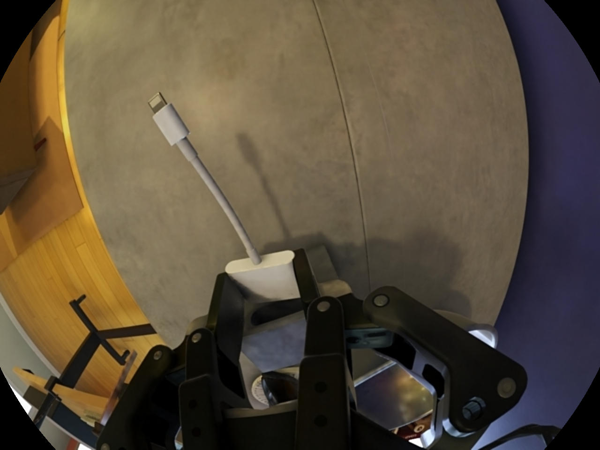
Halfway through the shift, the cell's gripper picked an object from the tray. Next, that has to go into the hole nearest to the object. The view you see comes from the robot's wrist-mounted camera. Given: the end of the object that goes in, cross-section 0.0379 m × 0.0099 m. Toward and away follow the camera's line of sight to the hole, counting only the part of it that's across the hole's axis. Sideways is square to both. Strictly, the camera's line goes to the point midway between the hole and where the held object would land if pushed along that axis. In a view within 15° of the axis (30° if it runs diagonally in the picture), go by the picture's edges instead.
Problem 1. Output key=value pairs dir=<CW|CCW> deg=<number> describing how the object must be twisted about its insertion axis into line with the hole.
dir=CCW deg=10.6

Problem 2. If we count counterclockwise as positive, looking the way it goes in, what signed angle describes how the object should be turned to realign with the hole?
10.6°

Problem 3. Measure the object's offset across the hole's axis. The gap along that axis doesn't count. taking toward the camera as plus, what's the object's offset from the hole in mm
-7.4 mm

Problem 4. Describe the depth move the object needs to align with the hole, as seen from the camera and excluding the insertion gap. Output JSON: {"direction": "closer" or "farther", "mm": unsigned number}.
{"direction": "closer", "mm": 7.4}

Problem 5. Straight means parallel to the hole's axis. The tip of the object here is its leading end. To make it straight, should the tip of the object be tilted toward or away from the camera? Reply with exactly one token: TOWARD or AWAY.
TOWARD

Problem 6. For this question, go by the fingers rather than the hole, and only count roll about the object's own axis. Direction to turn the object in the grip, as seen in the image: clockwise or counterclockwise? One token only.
counterclockwise

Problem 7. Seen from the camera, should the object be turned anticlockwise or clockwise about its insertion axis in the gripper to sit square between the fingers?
Anticlockwise
